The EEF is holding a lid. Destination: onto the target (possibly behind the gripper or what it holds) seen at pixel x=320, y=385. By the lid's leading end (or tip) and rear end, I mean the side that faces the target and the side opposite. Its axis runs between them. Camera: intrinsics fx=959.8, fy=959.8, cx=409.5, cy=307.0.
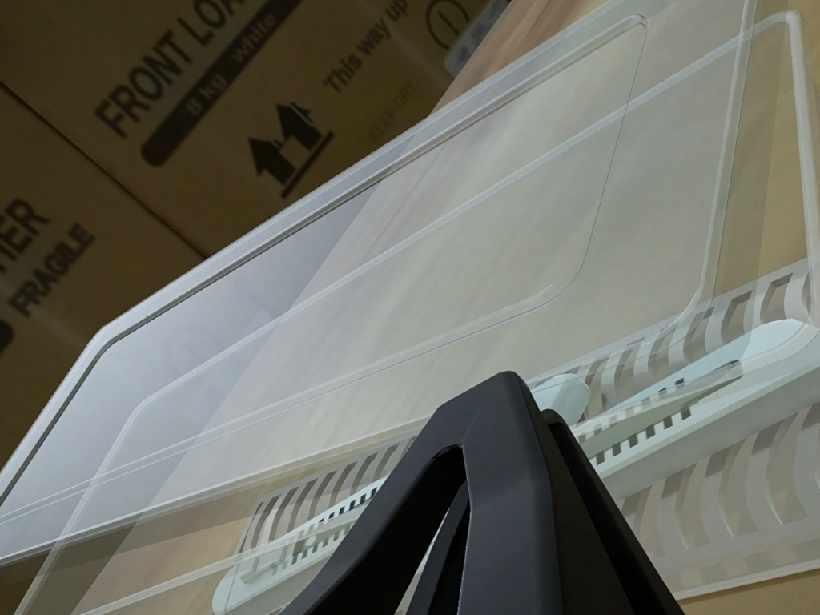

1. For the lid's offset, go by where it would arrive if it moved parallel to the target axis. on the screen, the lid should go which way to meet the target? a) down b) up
b

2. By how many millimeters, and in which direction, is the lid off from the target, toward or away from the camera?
7.0 mm toward the camera

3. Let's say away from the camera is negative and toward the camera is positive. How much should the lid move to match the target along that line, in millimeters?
-7.0 mm

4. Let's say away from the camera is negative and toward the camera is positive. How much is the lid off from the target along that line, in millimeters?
+7.0 mm

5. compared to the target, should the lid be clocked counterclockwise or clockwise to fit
counterclockwise
